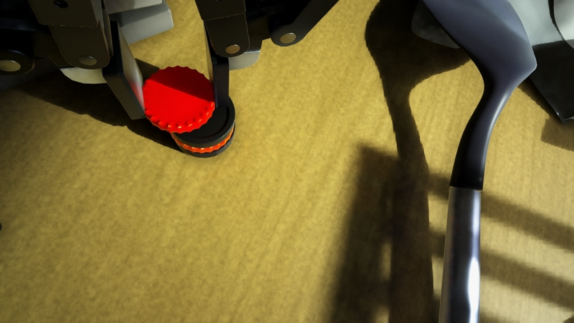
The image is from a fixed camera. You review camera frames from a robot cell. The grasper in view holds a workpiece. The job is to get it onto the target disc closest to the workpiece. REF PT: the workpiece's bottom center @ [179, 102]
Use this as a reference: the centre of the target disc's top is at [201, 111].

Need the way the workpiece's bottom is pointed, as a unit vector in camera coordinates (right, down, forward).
[-0.17, 0.34, 0.92]

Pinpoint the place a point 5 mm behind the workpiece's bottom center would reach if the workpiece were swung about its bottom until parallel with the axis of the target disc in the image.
[178, 97]

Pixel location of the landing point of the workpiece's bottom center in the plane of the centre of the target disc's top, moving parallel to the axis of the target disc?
[180, 105]

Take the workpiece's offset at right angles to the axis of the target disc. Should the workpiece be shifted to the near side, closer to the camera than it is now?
Yes

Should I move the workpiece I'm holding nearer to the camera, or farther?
I should move it nearer.

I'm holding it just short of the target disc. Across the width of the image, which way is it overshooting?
To the left.

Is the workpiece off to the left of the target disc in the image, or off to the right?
It's off to the left.

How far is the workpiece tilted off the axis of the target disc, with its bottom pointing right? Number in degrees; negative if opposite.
1

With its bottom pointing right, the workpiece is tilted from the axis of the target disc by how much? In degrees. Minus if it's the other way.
1
